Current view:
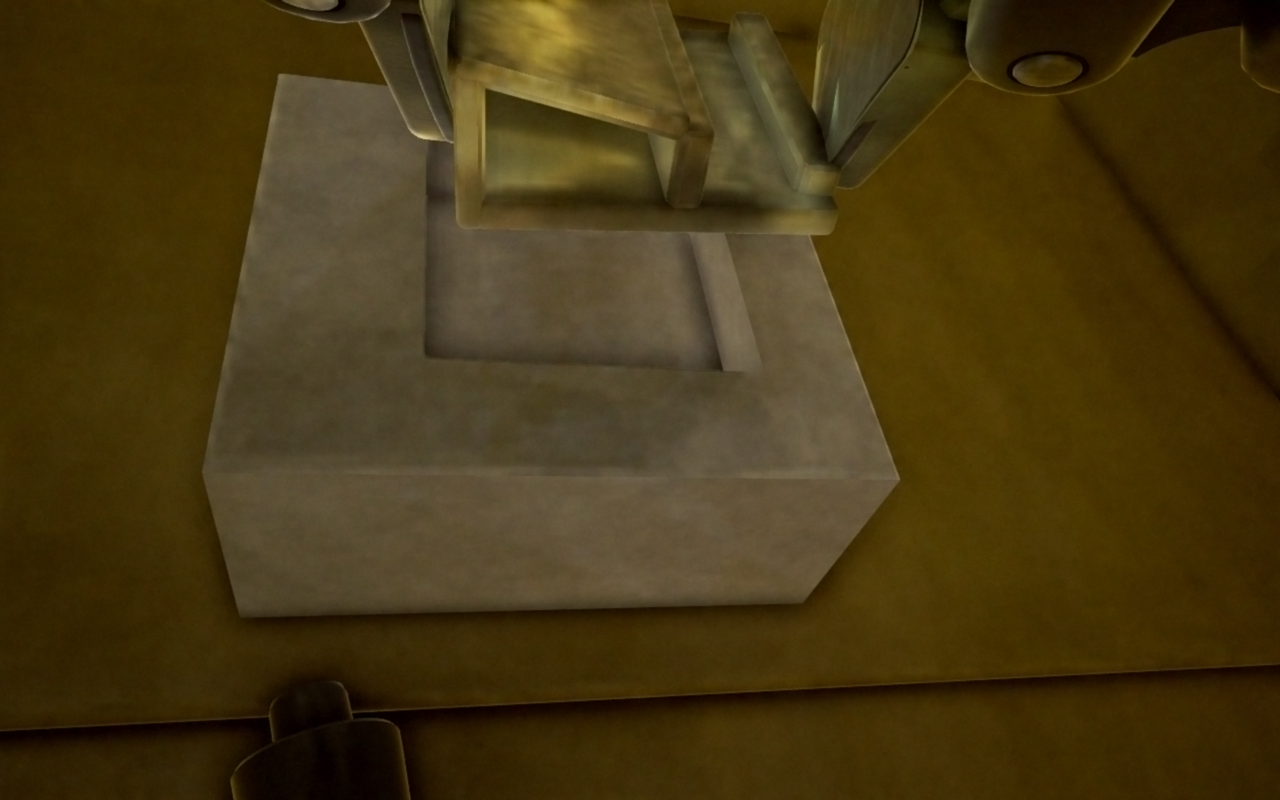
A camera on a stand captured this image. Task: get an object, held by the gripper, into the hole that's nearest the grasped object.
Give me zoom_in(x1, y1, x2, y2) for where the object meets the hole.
zoom_in(440, 0, 1080, 640)
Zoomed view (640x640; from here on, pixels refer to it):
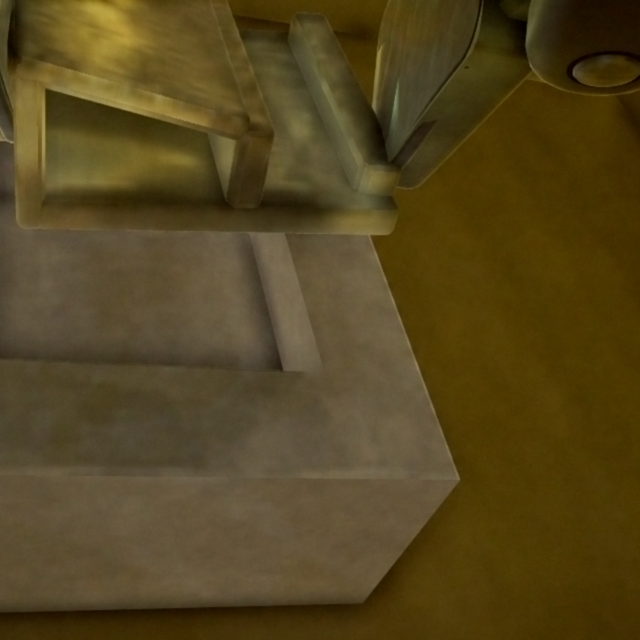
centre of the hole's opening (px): [144, 244]
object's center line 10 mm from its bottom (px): [196, 54]
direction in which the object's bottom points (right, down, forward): [-0.12, 0.68, 0.72]
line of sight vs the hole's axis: 50°
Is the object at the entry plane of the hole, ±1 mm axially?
no
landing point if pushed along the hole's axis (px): [159, 242]
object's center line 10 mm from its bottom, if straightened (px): [205, 58]
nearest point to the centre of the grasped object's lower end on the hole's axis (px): [170, 132]
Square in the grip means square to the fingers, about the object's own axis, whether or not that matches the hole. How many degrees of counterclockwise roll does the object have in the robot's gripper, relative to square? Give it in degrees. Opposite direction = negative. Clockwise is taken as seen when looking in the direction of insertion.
10
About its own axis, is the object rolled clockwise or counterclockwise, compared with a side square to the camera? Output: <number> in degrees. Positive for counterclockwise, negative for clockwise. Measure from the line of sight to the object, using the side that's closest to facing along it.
11
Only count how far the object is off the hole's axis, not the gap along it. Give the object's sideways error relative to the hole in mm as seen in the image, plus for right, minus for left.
+1.9 mm
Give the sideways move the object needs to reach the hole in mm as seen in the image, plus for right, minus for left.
-1.9 mm
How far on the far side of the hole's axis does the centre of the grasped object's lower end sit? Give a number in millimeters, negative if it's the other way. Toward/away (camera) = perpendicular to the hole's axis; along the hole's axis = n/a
1.2
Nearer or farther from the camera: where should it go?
nearer
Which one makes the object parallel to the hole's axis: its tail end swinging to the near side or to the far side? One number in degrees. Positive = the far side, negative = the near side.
-3
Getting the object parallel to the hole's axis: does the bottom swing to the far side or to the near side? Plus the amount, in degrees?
far side, 3°
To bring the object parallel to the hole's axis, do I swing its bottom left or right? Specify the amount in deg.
left, 6°
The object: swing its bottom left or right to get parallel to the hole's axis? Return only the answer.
left
